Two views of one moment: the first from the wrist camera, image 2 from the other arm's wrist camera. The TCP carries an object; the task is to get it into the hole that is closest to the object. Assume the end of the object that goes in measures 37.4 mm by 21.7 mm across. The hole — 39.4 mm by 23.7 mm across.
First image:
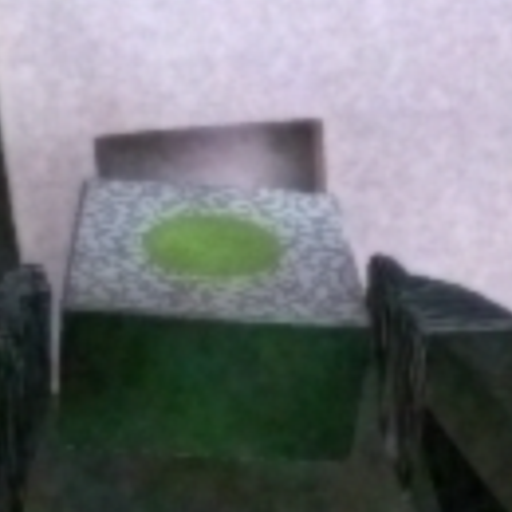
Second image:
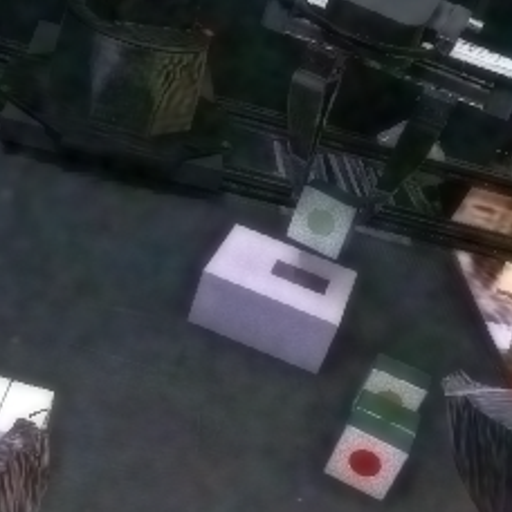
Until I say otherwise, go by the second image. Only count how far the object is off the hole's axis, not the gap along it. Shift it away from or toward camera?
Away
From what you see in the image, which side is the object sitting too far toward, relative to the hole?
The right
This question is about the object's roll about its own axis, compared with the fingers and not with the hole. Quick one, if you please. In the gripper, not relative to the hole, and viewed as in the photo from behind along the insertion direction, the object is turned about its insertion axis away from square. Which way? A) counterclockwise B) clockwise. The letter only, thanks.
B
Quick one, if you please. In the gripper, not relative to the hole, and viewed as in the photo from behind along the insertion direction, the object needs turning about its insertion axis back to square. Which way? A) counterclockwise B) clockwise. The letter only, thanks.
A
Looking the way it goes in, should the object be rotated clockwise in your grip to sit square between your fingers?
No
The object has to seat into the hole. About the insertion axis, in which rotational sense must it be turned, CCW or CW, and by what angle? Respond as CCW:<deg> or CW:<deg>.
CCW:9
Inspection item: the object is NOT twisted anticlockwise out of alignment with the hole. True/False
True
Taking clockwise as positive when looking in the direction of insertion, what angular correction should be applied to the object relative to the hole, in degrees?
-9°
